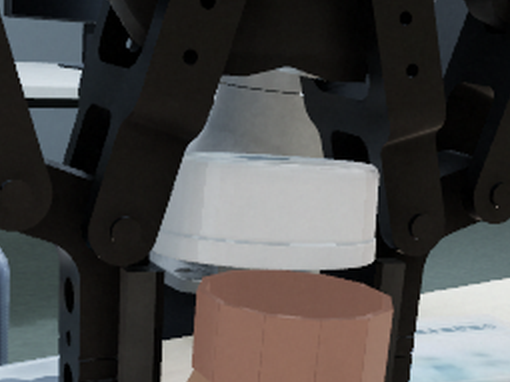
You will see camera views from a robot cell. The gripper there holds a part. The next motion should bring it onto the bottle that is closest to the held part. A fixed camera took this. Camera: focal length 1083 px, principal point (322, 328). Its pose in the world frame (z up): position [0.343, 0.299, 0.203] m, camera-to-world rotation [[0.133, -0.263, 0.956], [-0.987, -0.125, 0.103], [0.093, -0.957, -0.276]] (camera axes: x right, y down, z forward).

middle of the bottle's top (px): (296, 291)
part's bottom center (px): (263, 253)
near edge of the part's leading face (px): (260, 269)
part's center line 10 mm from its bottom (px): (266, 199)
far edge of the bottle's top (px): (296, 269)
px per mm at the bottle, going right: 5.7
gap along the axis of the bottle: 0.42 cm
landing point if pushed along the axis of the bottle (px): (261, 276)

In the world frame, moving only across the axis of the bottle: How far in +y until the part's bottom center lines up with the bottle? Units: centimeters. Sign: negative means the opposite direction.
-0.78

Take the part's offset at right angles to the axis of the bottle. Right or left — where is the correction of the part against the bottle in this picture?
Right

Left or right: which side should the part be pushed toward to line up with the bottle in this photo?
right

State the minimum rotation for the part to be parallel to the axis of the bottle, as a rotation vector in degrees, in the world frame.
[3, -5, 0]

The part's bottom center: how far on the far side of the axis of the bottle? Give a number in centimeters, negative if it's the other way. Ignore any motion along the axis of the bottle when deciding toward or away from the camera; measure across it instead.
0.95

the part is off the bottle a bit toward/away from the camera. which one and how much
away, 9.5 mm

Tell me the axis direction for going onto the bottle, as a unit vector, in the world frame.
[0.00, 0.00, -1.00]

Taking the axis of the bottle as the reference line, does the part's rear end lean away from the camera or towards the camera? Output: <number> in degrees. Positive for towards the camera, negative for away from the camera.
-5

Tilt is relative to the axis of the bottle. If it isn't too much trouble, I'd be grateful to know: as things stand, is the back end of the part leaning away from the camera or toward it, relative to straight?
Away

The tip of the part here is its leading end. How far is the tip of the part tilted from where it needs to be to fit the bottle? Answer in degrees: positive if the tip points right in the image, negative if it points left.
+2°
